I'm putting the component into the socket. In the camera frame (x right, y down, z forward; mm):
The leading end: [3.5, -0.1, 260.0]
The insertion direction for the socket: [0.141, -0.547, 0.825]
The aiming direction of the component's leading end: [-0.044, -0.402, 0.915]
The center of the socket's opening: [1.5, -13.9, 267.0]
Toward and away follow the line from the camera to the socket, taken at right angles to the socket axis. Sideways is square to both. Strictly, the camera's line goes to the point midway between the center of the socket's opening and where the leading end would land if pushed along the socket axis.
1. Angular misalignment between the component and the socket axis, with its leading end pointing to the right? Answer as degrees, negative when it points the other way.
-8

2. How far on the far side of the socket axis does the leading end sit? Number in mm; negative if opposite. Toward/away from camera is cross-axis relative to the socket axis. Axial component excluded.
+6.6

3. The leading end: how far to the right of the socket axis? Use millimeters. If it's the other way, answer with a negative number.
+5.4

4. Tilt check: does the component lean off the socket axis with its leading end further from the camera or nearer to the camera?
further
